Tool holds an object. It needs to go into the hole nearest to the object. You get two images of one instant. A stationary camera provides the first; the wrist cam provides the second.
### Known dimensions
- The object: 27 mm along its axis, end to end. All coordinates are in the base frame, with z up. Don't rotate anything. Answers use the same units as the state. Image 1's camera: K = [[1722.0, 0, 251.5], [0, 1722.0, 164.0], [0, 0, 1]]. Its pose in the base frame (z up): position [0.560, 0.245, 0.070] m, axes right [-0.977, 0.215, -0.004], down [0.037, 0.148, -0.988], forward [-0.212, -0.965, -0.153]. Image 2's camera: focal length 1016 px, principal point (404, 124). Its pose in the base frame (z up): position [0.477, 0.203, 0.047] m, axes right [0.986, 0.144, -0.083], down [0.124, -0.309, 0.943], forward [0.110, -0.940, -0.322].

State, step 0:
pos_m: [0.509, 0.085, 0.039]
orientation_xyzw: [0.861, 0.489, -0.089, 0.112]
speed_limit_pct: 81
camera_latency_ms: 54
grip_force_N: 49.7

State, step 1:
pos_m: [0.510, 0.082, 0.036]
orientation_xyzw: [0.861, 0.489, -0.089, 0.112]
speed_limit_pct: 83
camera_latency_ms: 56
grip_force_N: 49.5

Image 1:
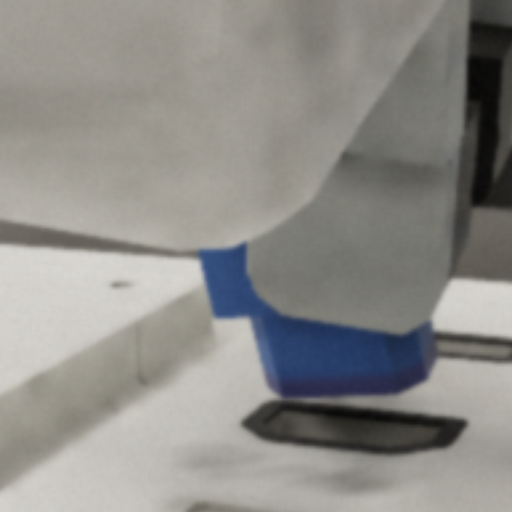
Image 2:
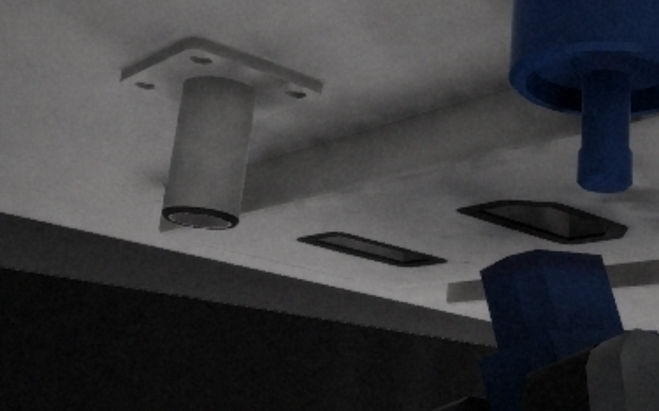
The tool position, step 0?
[0.509, 0.085, 0.039]
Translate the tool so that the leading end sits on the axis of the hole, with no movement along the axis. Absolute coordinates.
[0.510, 0.083, 0.036]
